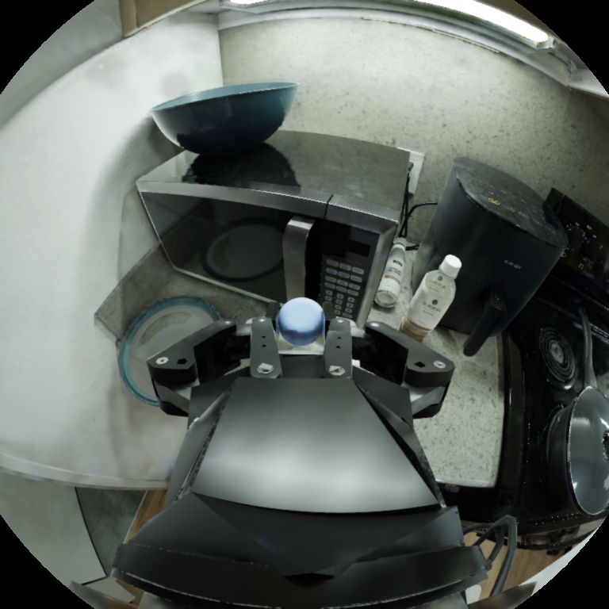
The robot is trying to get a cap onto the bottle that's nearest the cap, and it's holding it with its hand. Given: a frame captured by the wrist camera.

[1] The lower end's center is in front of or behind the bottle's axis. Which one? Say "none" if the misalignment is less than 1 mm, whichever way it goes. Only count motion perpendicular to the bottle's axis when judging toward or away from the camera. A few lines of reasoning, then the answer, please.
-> Lower end at (301, 325), bottle at (301, 360)
Gap along the axis ≈ 34.3 mm
Pushed straight on, it lands at (301, 347)
Its miss has a component of 13.3 px away from the viewer
Scale that way ≈ 1.08 px/mm
Offset = 13.3 / 1.08 = 12.3 mm
Answer: behind
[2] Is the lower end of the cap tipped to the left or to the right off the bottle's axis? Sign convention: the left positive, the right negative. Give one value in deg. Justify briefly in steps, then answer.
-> Lower end at (301, 325)
10 mm back along its center line: (301, 319)
If it were straight, that would be at (301, 317)
The difference has a component of 0.1 px to the right
At about 1.45 px/mm, that's 0.1 / 1.45 = 0.1 mm
Its back end leans asin(0.1 / 10) = 1° that way, so its lower end points to the left
Answer: 1
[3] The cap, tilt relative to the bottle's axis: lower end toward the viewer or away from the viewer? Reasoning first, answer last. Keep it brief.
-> Lower end at (301, 325)
10 mm back along its center line: (301, 319)
If it were straight, that would be at (301, 317)
The difference has a component of 1.3 px toward the viewer
At about 1.2 px/mm, that's 1.3 / 1.2 = 1.1 mm
Its back end leans asin(1.1 / 10) = 6° that way, so its lower end points away from the viewer
Answer: away
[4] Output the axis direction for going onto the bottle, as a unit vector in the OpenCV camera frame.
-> [-0.01, 0.60, 0.80]
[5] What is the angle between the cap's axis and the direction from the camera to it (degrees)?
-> 26
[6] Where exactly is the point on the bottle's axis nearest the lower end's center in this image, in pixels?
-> (301, 340)
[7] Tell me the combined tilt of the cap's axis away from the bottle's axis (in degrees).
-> 6
